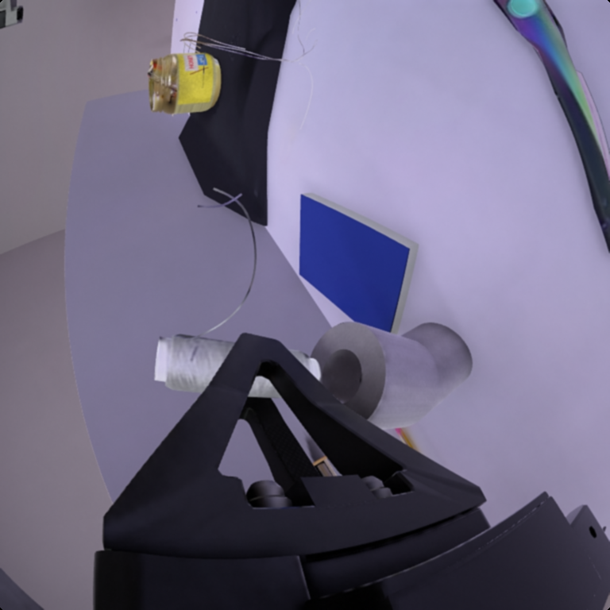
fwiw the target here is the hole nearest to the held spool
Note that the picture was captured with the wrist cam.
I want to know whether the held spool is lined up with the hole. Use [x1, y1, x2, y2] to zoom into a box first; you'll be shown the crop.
[110, 240, 400, 530]
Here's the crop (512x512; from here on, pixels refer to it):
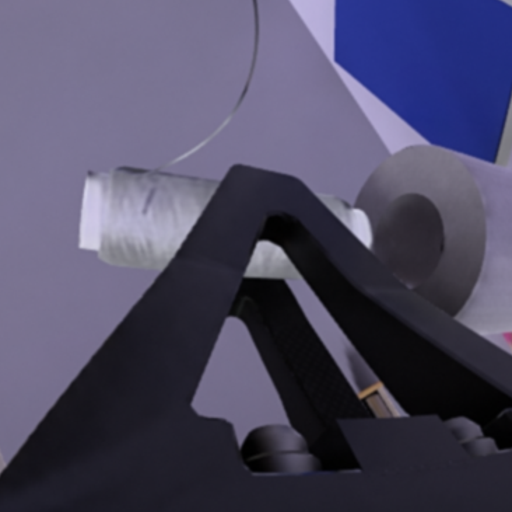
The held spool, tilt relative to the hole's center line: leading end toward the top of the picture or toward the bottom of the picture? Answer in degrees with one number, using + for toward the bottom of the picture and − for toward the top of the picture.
-3
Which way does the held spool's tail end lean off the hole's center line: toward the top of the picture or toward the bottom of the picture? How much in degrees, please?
3° down
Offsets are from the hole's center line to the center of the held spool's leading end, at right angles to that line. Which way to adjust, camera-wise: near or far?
Near.
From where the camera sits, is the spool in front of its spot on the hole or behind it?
behind
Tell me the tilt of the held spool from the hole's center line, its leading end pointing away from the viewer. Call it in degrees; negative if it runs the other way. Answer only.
-8
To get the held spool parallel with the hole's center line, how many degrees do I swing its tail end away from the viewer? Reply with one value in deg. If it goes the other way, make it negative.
-8
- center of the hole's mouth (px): [406, 240]
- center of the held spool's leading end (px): [354, 241]
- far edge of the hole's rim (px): [374, 236]
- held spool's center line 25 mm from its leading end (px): [247, 231]
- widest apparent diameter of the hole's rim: 96 px
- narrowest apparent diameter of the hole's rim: 69 px
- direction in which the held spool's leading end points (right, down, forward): [0.86, 0.18, 0.48]
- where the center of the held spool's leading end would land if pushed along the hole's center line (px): [364, 242]
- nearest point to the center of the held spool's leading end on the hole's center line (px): [396, 239]
